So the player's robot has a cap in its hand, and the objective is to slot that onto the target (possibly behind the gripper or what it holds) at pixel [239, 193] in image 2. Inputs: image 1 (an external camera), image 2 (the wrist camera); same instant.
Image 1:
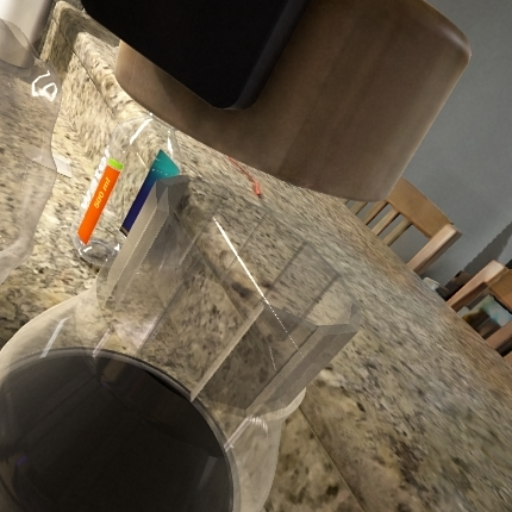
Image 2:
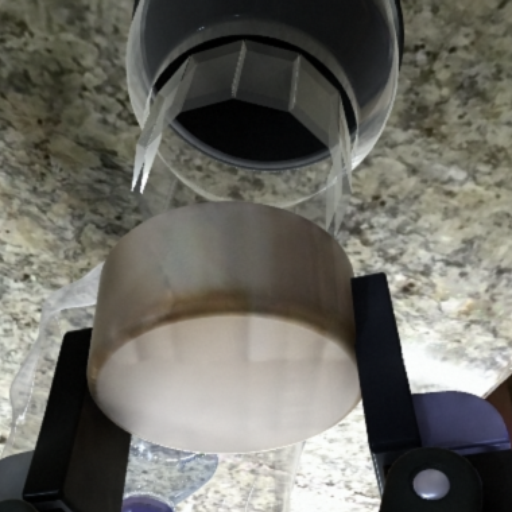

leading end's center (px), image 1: (258, 133)
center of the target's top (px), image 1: (265, 247)
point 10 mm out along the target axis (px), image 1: (299, 200)
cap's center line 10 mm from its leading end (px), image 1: (282, 71)
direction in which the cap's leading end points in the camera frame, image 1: [-0.37, 0.76, 0.53]
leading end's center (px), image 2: (227, 293)
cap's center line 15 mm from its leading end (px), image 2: (228, 356)
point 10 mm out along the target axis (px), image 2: (234, 224)
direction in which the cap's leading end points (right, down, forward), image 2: [-0.02, -0.80, 0.60]
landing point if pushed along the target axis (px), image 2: (235, 249)
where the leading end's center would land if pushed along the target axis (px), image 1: (217, 200)
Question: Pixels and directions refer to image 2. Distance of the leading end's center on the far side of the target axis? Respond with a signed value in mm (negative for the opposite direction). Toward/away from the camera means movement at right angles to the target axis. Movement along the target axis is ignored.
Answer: 14
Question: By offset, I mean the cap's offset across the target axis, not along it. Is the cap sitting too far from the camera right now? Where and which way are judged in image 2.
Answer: Yes
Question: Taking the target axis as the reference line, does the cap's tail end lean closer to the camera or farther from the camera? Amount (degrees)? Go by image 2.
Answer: 7 degrees farther
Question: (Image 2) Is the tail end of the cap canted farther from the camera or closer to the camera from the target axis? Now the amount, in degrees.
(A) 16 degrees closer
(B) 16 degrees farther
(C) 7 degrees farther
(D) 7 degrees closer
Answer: C
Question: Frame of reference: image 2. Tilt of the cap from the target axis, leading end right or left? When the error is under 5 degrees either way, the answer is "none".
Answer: left
